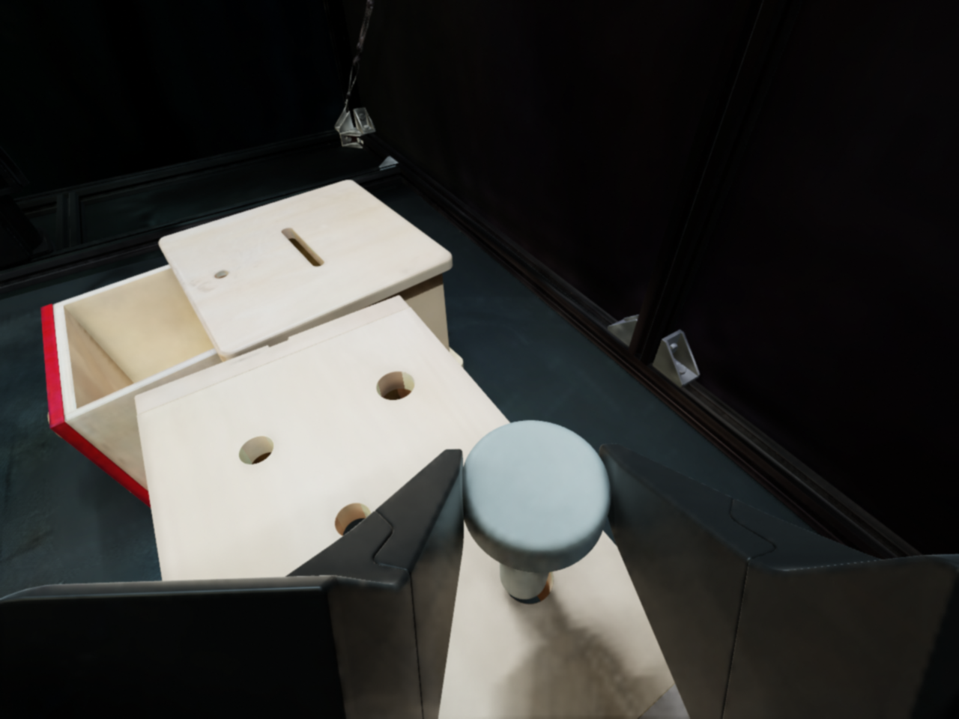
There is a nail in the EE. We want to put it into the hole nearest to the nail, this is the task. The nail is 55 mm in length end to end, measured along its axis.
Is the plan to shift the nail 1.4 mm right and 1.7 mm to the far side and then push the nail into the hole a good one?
Yes. It's already straight, so go ahead.
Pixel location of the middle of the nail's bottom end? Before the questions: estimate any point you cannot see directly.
[523, 574]
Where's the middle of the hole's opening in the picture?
[527, 576]
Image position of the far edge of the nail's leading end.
[526, 551]
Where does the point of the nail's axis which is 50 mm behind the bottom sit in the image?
[534, 489]
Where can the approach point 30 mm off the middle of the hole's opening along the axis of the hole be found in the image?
[534, 535]
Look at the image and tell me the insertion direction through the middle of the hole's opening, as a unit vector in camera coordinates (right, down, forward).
[0.01, 0.70, 0.72]
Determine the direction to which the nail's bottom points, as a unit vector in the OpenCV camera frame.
[0.02, 0.71, 0.70]
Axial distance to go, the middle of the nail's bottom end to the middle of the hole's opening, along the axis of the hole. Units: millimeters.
5.3 mm
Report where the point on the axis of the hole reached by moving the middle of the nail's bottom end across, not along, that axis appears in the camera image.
[528, 570]
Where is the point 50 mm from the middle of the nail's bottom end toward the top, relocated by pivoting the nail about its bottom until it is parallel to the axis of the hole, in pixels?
[535, 492]
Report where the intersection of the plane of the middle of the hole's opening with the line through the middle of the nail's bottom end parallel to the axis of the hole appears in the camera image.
[522, 581]
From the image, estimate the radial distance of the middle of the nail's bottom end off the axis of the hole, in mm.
2.3 mm
